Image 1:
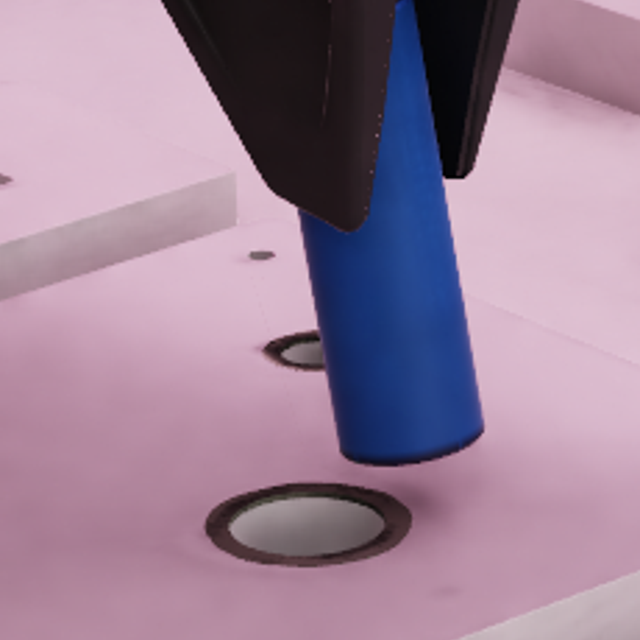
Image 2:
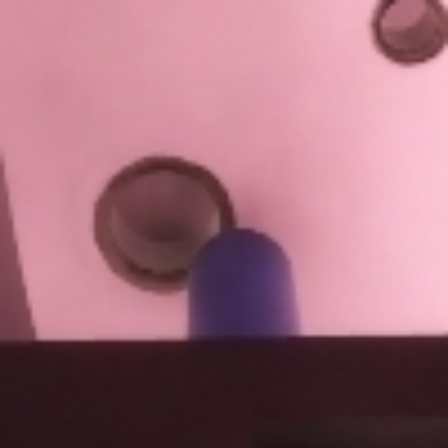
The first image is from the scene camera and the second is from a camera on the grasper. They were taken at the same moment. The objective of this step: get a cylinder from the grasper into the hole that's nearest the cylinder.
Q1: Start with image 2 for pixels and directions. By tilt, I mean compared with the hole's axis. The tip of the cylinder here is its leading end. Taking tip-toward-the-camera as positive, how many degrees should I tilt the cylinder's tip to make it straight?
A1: 9 degrees
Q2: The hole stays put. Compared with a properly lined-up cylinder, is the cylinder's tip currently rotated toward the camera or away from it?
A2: The tip is rotated 9° away from the camera.
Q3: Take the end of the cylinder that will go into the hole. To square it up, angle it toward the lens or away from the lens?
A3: Toward the lens
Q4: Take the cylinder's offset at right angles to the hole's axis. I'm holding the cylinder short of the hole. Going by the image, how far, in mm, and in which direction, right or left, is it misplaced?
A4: 12 mm, right
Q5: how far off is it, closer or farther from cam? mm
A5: farther, 5 mm
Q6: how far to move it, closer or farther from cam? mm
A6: closer, 5 mm
